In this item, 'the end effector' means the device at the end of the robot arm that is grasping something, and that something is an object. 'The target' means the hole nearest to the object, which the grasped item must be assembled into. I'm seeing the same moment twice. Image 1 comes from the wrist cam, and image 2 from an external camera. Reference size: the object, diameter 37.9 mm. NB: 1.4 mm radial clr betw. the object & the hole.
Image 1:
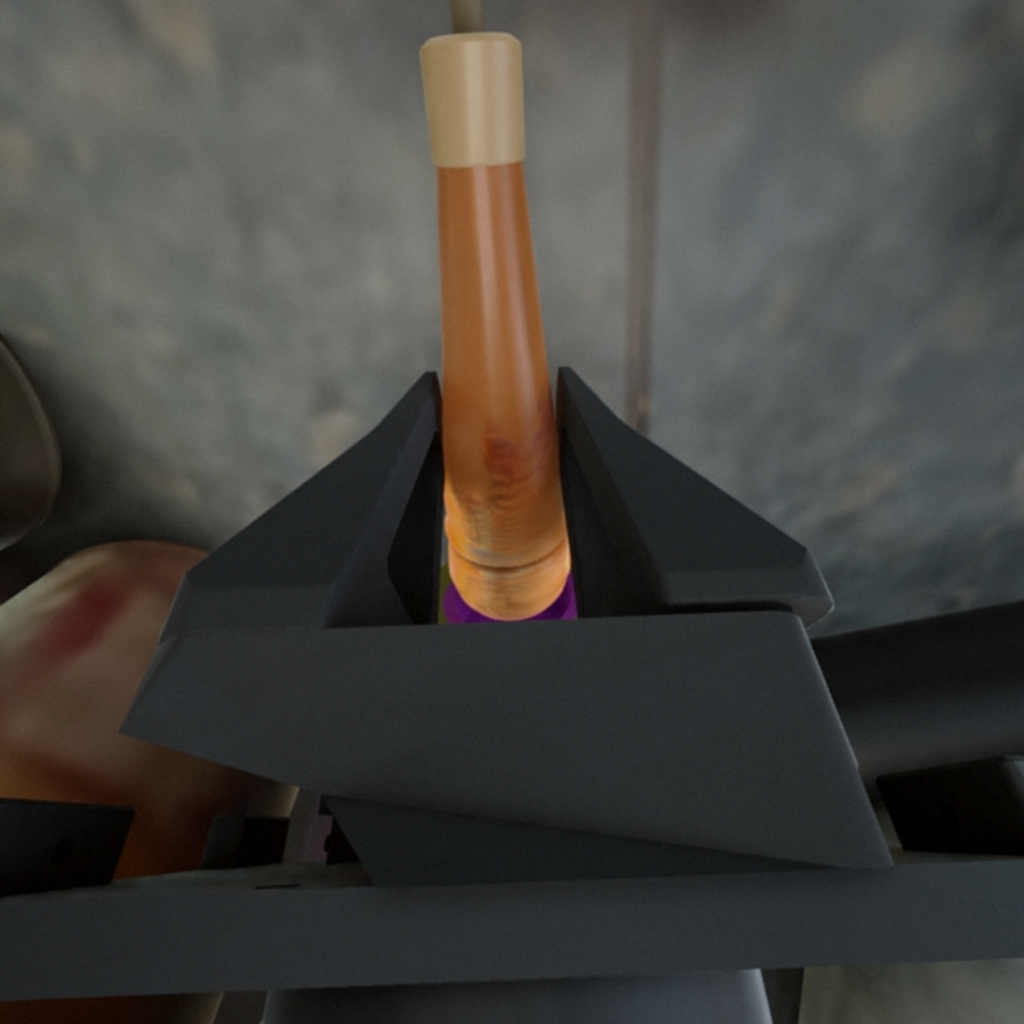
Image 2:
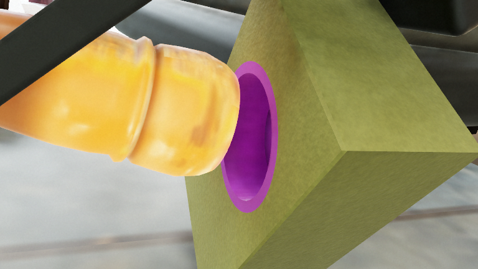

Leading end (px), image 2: (219, 121)
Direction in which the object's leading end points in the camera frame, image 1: [0.05, 0.76, 0.65]
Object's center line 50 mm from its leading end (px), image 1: (501, 457)
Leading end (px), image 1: (511, 583)
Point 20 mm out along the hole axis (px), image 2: (182, 135)
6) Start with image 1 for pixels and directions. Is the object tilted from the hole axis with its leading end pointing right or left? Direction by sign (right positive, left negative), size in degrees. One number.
0
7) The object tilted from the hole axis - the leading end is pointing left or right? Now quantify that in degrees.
0°
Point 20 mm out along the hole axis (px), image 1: (508, 546)
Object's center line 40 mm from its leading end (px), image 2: (84, 88)
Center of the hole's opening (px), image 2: (243, 136)
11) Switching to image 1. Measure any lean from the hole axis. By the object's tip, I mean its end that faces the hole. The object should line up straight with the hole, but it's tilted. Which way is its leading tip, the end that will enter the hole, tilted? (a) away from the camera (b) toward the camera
a
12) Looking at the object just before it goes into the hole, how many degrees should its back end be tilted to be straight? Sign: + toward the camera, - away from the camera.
-11°
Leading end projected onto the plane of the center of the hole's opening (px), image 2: (245, 123)
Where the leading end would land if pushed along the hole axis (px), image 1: (513, 603)
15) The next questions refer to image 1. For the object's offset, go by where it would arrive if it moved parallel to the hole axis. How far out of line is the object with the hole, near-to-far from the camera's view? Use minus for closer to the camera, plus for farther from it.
-4.6 mm
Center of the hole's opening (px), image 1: (512, 594)
